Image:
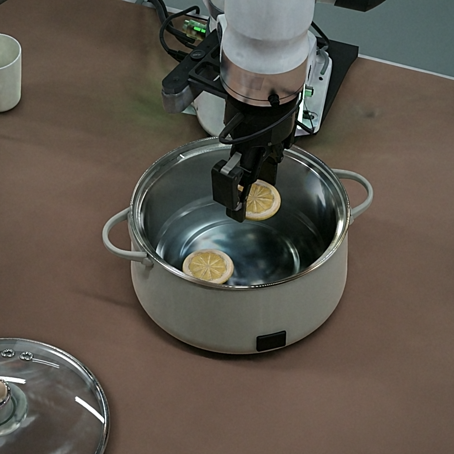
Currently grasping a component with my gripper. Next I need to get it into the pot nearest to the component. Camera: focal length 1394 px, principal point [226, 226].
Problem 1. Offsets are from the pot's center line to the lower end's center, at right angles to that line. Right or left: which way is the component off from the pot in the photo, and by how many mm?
Right, 15 mm

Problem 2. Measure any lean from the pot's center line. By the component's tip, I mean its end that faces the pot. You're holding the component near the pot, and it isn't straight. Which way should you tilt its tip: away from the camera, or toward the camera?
toward

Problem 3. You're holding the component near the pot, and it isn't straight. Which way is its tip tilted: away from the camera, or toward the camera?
away

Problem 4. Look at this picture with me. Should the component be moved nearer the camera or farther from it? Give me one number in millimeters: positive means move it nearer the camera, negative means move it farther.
+18 mm

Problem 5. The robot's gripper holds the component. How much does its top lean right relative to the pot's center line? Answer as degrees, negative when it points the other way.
3
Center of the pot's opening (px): [239, 214]
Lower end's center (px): [253, 200]
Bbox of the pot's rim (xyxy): [142, 149, 336, 285]
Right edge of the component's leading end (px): [280, 202]
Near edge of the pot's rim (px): [237, 285]
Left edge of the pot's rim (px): [142, 212]
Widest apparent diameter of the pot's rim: 195 px
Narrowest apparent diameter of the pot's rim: 136 px
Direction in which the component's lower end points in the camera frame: [-0.06, 0.65, 0.75]
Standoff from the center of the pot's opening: 3 mm
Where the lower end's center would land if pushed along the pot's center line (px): [253, 202]
